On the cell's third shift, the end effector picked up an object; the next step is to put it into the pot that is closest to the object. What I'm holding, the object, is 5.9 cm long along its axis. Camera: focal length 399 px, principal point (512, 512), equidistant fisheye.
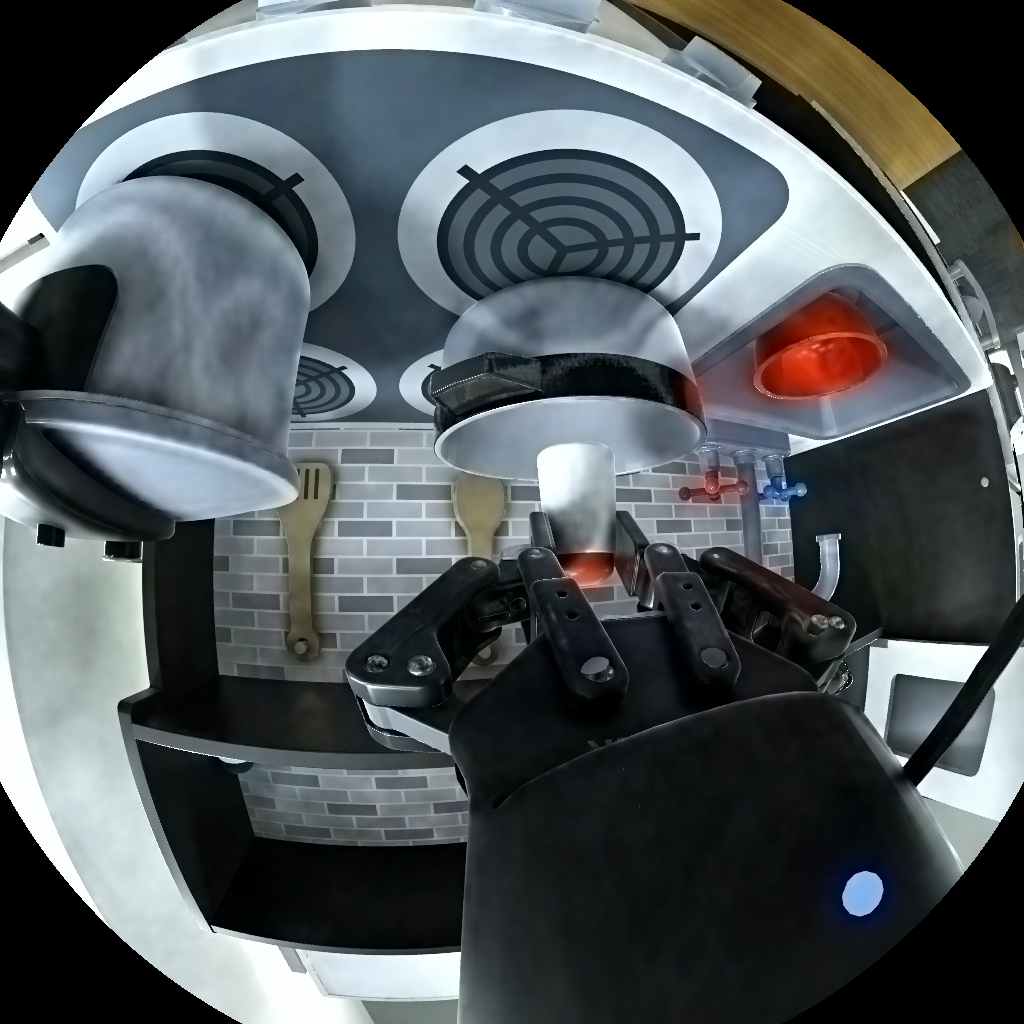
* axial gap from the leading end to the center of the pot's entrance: 2.2 mm
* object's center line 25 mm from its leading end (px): (578, 508)
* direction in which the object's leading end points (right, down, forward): [-0.02, -0.98, 0.21]
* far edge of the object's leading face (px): (576, 465)
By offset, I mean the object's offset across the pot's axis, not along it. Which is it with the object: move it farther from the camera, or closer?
Move it farther from the camera, 5.2 mm.
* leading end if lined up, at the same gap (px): (571, 457)
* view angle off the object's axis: 70.1°
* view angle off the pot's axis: 74.0°
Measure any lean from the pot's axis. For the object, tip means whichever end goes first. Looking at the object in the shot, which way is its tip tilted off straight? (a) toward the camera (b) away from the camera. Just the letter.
b
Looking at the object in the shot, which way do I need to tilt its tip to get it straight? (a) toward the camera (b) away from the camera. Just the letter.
a
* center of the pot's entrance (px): (571, 452)
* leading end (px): (575, 453)
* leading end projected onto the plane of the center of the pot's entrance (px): (575, 448)
